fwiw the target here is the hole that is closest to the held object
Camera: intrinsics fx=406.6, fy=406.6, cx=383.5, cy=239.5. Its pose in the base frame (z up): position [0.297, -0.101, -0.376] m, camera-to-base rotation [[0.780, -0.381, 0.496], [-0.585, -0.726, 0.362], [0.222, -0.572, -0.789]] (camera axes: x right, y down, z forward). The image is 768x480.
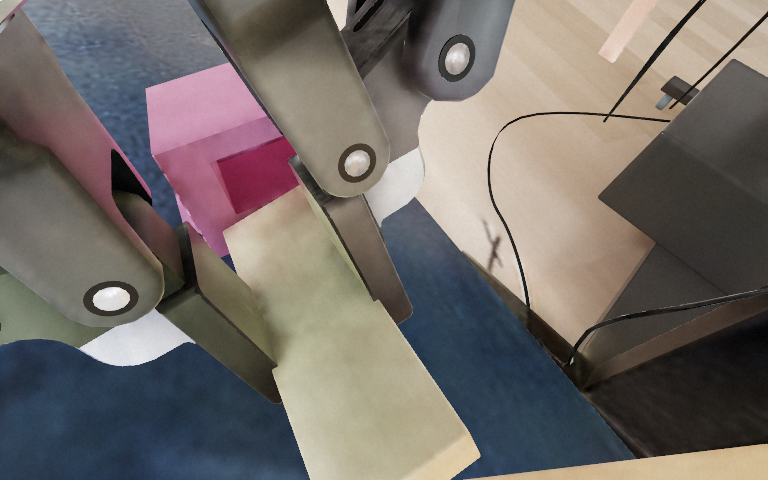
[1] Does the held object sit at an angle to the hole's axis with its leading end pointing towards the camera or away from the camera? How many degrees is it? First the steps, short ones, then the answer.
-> If it were straight, the held object would be seen about 35° from end-on
It's seen about 38° from end-on
Its back end leans 38 - 35 = 3° away from the camera, so its leading end points towards the camera
Answer: 3° towards
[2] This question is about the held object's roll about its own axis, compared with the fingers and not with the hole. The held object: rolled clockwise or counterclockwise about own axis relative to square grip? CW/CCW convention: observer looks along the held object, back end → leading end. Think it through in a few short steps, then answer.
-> Across its leading end, its midline runs from (237, 248) to (311, 203)
Square in the fingers, that would run from (237, 248) to (312, 204)
So it's rolled about 2° counterclockwise
Answer: counterclockwise
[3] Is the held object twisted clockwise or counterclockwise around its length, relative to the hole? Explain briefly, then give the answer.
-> Across its leading end, its midline runs from (237, 248) to (311, 203)
Matched to the hole, that would run from (234, 243) to (314, 208)
So it's rolled about 10° counterclockwise
Answer: counterclockwise
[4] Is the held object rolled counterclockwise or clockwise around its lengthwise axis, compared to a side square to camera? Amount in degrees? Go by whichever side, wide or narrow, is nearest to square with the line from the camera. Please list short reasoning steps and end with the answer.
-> Across its leading end, its midline runs from (237, 248) to (311, 203)
Square to the camera, that would run from (234, 245) to (313, 207)
So it's rolled about 7° counterclockwise
Answer: 7° counterclockwise
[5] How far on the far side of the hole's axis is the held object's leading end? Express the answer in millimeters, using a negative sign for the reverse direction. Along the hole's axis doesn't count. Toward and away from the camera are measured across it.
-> +15.5
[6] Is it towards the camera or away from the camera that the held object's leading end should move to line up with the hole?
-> towards
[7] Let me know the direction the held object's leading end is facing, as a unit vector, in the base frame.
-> [0.19, 0.93, -0.31]
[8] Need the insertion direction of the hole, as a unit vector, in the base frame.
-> [0.22, 0.91, -0.34]
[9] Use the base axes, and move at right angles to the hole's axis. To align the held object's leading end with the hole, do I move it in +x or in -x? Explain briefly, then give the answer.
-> Move right ≈ 5.2 mm, along [0.95, -0.11, 0.30]
Move away from the camera ≈ -15.5 mm, along [0.23, -0.39, -0.89]
x: 5.2 × 0.95 + -15.5 × 0.23 = 1.4 mm
Answer: +x
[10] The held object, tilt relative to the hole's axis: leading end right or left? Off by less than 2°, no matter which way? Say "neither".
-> neither
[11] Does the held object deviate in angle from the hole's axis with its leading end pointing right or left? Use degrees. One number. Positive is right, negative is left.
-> -1
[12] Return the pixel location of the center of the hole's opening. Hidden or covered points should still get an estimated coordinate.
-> (269, 172)
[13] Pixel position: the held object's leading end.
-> (275, 225)
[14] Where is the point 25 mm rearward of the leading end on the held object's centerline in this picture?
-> (305, 283)
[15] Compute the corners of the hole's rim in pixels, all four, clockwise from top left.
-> (209, 162), (305, 127), (321, 180), (236, 214)
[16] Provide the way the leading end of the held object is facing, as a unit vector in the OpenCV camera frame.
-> [-0.47, -0.57, 0.67]
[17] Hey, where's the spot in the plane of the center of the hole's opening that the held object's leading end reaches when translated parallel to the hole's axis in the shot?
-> (274, 224)
